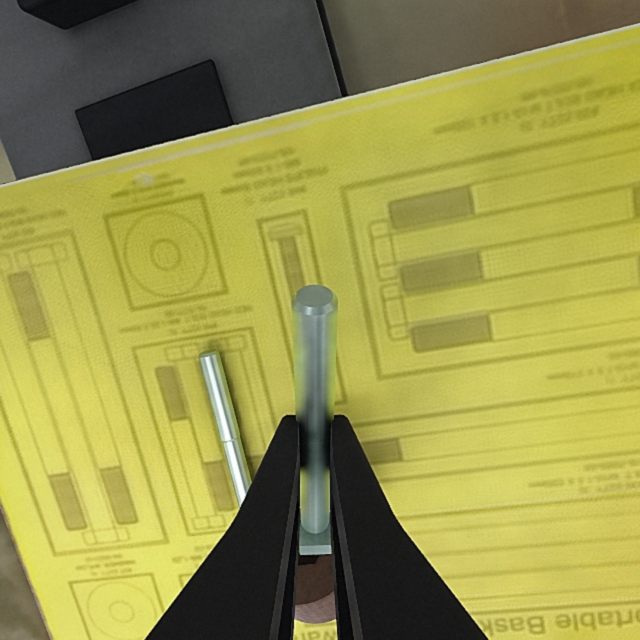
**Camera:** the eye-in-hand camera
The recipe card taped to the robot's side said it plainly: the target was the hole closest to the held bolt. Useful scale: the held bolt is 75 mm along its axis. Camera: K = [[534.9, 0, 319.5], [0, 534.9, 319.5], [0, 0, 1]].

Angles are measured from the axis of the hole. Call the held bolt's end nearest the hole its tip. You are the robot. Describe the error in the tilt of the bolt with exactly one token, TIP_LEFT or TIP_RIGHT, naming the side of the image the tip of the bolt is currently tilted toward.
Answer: TIP_LEFT
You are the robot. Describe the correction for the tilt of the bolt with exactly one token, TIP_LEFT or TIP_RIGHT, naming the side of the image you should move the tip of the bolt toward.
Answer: TIP_RIGHT
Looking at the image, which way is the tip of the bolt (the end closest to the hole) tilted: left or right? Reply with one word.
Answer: left
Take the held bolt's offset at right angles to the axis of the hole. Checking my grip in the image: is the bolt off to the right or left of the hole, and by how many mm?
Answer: Right, 9.9 mm
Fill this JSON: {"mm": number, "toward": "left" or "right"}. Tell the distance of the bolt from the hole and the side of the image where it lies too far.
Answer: {"mm": 9.9, "toward": "right"}
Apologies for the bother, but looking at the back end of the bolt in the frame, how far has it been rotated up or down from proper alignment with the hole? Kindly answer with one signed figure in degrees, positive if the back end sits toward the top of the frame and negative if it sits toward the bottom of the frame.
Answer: +8°
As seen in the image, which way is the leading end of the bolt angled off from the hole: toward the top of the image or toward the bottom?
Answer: bottom
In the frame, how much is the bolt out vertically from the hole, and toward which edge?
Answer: 6.2 mm, toward the bottom edge
